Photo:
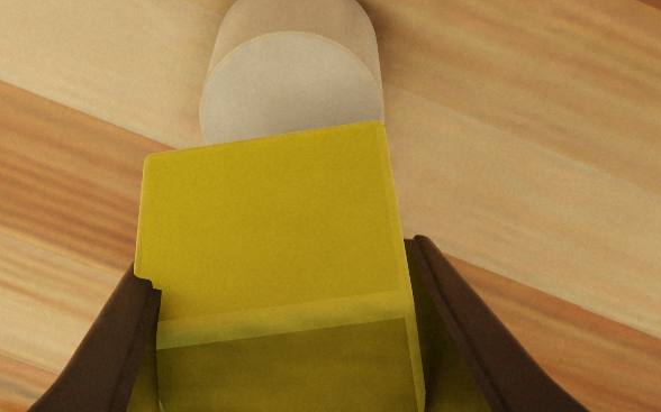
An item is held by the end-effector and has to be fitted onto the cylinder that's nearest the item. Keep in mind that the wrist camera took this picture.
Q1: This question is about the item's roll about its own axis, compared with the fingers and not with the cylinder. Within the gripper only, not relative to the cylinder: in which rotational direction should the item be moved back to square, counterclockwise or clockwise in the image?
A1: Clockwise
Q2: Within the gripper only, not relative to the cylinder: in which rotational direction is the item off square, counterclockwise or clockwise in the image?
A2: Counterclockwise
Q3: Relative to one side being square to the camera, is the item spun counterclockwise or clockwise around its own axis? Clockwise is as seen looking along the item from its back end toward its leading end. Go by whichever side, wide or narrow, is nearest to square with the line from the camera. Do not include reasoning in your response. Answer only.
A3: Counterclockwise
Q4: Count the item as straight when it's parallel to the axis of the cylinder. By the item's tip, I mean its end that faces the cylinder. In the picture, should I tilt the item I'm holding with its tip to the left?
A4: No
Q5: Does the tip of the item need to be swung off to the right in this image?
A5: Yes.
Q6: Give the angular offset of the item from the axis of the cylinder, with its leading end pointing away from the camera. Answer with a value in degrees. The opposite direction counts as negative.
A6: -15
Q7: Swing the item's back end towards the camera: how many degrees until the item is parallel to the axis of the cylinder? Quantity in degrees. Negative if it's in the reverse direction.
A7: 15
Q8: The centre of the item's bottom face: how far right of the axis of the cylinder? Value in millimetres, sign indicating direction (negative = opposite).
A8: -0.2
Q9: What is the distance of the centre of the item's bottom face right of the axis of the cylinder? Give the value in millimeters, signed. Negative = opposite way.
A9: -0.2
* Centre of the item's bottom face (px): [281, 216]
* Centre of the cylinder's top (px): [291, 120]
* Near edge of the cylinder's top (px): [298, 31]
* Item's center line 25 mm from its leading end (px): [289, 375]
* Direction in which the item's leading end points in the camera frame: [-0.02, -0.66, 0.75]
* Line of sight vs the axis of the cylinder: 25°
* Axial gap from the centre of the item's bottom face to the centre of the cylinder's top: 29.9 mm
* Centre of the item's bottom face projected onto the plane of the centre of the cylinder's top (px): [289, 119]
